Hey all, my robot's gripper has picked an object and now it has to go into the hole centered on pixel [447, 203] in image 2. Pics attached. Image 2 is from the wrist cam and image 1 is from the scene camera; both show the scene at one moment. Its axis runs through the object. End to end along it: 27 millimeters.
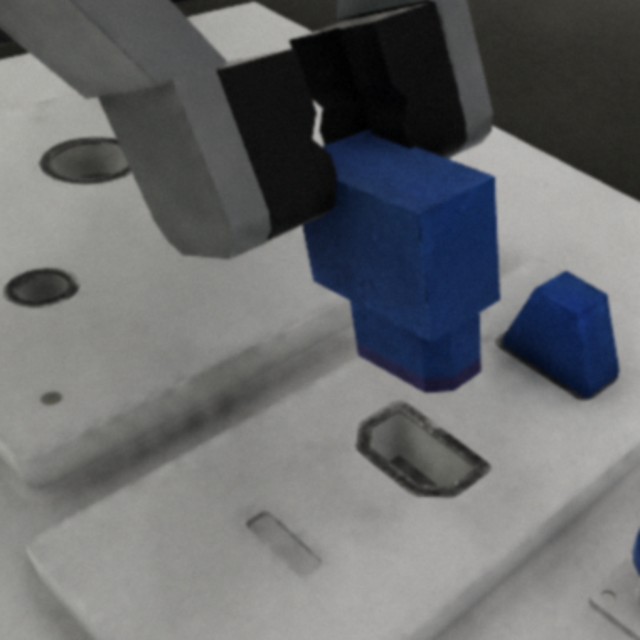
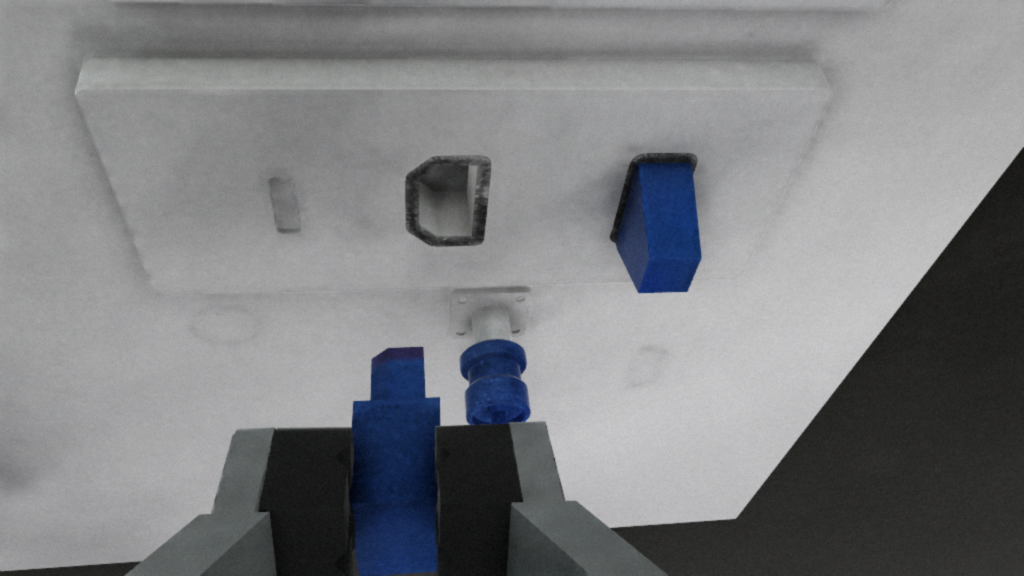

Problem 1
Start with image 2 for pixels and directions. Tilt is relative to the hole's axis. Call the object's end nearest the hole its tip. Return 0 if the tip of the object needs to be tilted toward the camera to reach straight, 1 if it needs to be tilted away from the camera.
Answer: 0

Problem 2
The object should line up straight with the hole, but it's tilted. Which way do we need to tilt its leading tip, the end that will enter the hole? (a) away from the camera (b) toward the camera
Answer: b

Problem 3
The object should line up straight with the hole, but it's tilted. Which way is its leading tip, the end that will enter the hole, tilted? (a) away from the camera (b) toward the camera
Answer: a

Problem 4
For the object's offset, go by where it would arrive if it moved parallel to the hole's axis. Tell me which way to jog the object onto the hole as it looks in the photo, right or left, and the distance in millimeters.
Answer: Right, 9.7 millimeters

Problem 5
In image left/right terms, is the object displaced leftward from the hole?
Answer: Yes

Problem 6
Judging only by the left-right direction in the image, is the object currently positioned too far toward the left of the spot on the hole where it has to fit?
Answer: Yes

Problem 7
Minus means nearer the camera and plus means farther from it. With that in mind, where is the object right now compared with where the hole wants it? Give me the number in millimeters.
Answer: +7.7 mm

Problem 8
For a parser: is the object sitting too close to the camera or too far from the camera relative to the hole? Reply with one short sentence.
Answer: It is too far from the camera.
